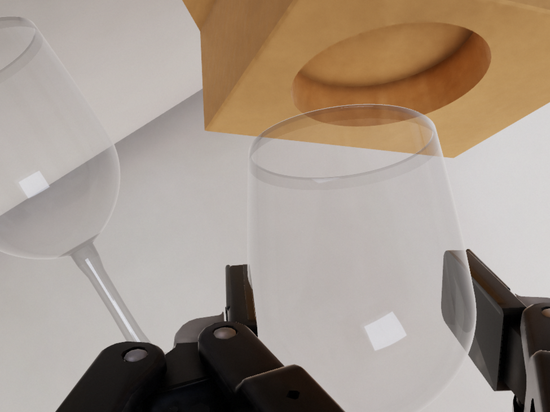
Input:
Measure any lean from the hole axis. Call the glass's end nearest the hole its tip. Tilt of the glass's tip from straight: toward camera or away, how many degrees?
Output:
Toward, 1.5°
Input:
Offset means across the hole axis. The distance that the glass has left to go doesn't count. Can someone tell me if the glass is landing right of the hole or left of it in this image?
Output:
It's landing left of it.
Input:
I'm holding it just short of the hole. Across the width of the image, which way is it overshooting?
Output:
To the left.
